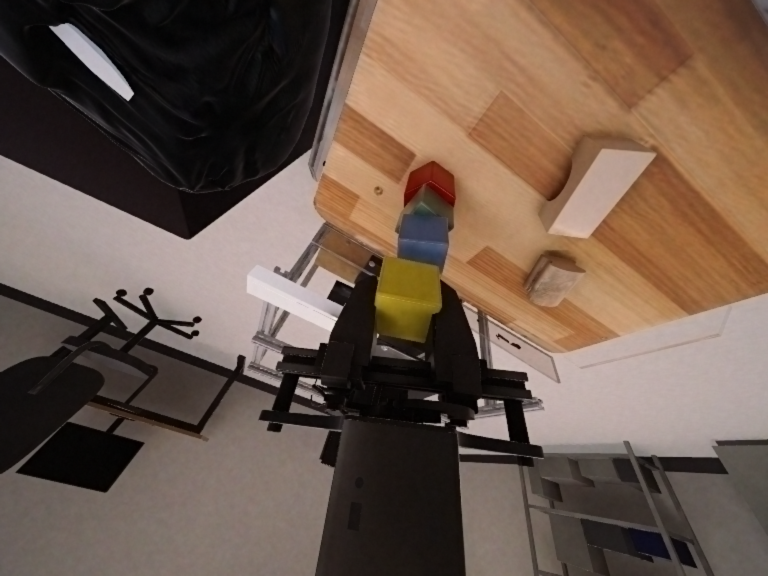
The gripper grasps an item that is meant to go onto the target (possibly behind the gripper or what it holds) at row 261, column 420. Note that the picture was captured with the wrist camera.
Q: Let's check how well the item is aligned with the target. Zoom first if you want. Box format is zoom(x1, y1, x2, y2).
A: zoom(350, 180, 490, 320)
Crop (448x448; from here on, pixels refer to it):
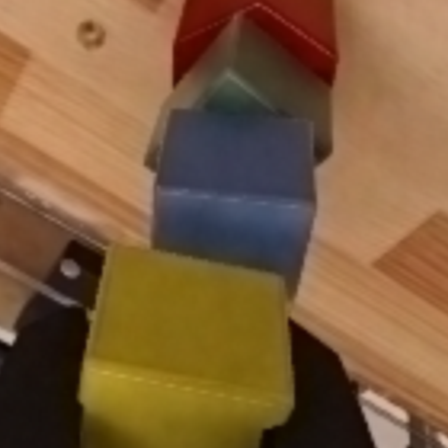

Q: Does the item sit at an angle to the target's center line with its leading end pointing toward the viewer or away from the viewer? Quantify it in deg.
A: 5° away

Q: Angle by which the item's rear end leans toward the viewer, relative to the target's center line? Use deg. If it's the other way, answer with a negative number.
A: 5

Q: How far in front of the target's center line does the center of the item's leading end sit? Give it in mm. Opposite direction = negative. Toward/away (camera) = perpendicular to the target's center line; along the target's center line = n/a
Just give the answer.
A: -0.5

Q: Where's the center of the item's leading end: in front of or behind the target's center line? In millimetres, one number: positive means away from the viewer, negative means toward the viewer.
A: 0.5

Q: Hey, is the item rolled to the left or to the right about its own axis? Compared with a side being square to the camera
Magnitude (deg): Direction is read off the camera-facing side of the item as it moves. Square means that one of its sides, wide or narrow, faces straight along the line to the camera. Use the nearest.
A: 7° right

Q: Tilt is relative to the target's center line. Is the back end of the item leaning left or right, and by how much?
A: Right, 4°

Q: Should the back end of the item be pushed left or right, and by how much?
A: Left, 4°

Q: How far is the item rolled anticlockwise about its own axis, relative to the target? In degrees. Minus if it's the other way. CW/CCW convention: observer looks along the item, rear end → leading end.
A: -8

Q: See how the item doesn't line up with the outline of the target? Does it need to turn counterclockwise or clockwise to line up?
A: counterclockwise

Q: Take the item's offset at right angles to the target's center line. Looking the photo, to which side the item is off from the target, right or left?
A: Left

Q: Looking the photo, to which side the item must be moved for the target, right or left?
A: Right
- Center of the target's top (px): [225, 259]
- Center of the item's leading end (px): [180, 322]
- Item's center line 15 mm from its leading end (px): [173, 382]
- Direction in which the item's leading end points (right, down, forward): [0.14, -0.67, 0.73]
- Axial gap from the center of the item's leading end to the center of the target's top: 18.0 mm
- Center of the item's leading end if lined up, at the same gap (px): [214, 326]
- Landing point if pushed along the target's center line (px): [193, 256]
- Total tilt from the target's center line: 6°
